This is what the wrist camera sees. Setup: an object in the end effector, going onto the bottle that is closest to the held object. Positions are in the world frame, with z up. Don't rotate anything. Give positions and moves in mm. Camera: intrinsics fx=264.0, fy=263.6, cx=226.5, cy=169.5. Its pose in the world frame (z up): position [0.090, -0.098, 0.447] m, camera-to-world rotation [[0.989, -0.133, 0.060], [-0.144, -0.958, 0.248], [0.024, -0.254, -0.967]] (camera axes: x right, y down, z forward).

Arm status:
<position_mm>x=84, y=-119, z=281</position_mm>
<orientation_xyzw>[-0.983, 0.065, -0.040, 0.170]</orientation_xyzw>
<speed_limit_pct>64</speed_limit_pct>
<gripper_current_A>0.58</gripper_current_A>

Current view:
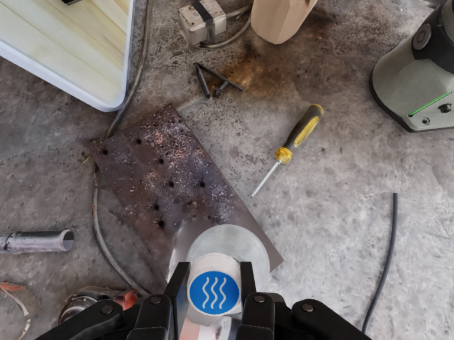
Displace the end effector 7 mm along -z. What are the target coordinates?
x=84, y=-119, z=274
